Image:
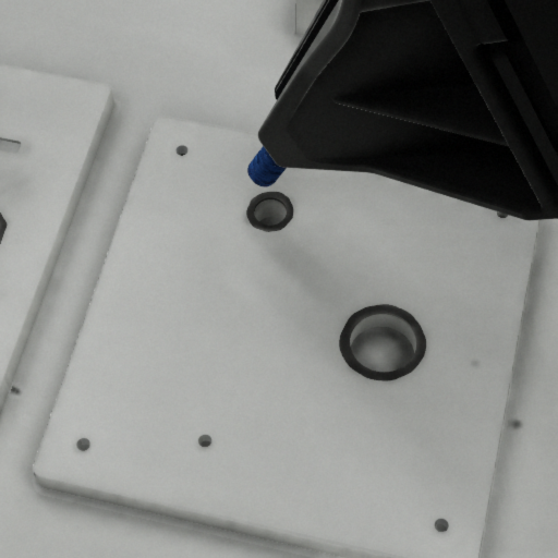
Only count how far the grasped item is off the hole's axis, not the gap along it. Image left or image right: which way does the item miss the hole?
Image left
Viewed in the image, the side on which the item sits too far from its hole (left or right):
Left
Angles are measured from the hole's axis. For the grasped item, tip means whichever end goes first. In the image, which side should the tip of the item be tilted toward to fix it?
Right
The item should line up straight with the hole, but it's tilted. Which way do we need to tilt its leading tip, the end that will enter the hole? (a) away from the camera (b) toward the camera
b
